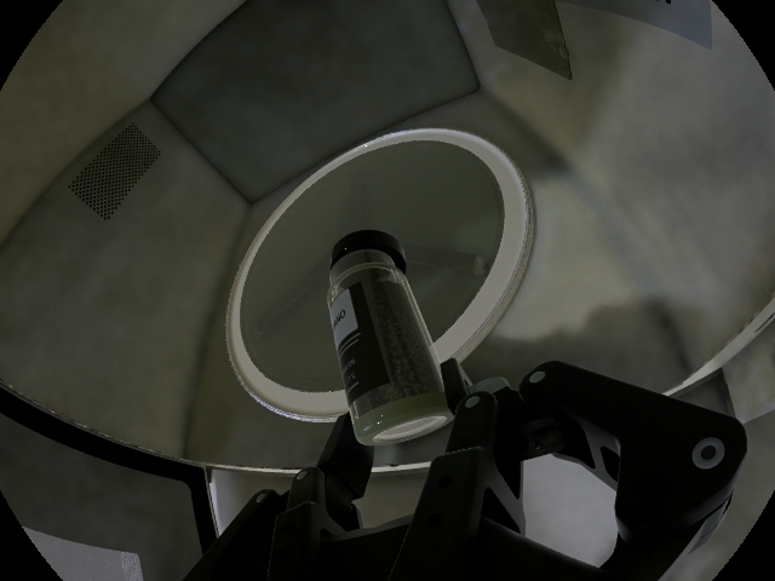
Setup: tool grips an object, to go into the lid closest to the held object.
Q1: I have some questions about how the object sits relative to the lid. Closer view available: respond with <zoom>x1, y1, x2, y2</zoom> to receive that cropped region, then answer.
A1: <zoom>200, 150, 530, 480</zoom>
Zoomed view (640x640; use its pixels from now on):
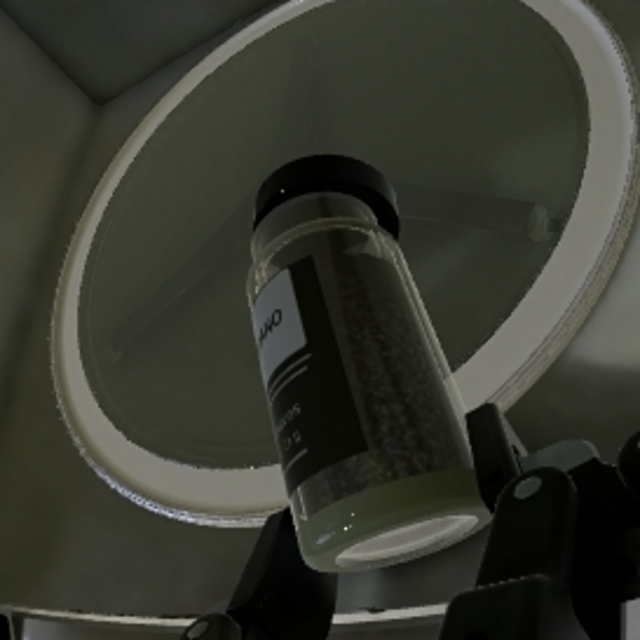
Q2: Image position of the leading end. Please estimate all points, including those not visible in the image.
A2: (315, 241)
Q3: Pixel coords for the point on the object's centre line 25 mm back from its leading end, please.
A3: (334, 307)
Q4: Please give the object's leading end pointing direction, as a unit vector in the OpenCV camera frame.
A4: [-0.26, -0.73, 0.63]
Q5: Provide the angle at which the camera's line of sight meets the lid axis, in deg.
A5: 47
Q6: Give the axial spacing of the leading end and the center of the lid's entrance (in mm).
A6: 5.7
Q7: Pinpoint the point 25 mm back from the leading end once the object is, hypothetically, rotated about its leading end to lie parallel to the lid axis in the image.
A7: (316, 311)
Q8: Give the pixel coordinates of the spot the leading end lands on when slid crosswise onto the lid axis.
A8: (327, 248)
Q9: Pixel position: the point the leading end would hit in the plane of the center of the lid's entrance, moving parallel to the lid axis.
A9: (314, 226)
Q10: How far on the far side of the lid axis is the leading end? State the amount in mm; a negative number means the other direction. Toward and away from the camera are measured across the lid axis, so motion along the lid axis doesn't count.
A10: -3.5
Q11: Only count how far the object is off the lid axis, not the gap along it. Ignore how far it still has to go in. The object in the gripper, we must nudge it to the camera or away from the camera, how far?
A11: Away from the camera, 3.5 mm.
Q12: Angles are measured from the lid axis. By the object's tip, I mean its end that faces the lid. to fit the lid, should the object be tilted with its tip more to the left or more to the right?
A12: right
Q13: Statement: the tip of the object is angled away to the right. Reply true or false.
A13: false
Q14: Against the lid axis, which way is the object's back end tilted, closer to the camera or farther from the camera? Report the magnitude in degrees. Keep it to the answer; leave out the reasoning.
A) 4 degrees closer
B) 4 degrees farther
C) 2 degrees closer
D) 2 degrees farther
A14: C
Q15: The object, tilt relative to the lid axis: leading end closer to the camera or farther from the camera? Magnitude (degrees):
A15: 2 degrees farther
